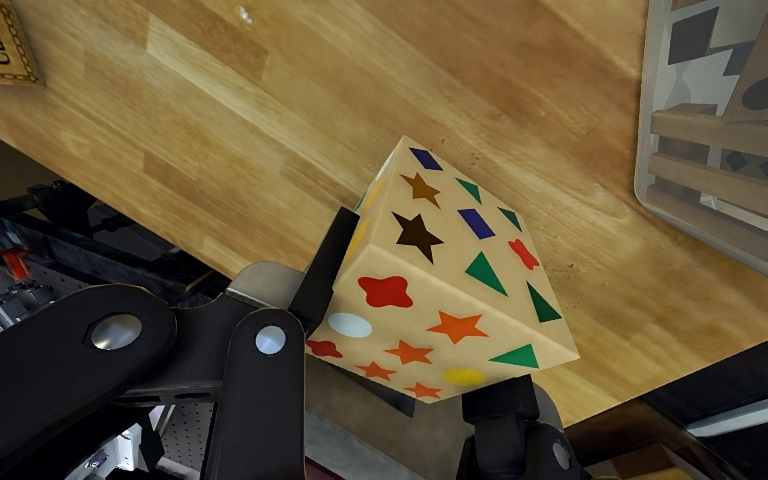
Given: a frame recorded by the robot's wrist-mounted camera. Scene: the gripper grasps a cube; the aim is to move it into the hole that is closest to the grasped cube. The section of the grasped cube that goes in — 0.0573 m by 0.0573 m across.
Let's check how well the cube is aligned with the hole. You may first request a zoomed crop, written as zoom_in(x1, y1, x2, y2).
zoom_in(60, 10, 530, 480)
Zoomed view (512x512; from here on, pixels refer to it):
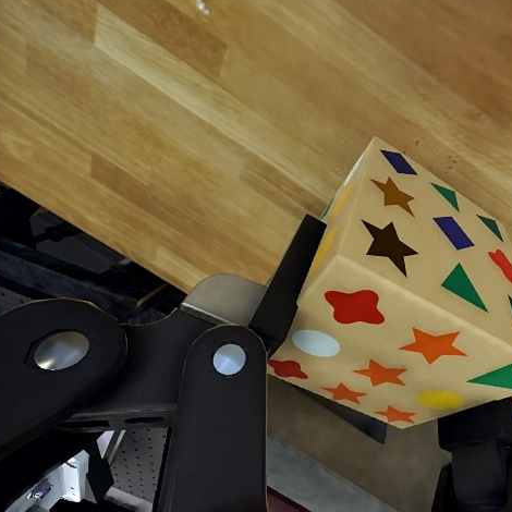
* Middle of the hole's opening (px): x=338, y=341
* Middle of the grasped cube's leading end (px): x=345, y=325
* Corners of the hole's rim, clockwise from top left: x=306, y=268, x=395, y=332, x=385, y=447, x=246, y=356
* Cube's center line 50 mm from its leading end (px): x=433, y=249
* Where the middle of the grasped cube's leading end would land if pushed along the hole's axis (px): x=320, y=349
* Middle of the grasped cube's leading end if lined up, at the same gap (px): x=363, y=318
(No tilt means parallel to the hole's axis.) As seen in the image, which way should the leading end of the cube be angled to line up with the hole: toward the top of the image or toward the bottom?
bottom
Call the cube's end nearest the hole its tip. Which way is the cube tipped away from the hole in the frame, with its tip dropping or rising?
rising
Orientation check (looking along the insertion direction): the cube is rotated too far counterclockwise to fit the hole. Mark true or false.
True
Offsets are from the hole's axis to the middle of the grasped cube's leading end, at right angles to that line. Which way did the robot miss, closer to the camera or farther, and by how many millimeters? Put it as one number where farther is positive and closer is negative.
-12 mm
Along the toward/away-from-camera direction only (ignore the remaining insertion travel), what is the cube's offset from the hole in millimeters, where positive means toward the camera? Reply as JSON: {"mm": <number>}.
{"mm": 12}
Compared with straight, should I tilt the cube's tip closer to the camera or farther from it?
Closer to the camera.
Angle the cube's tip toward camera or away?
toward
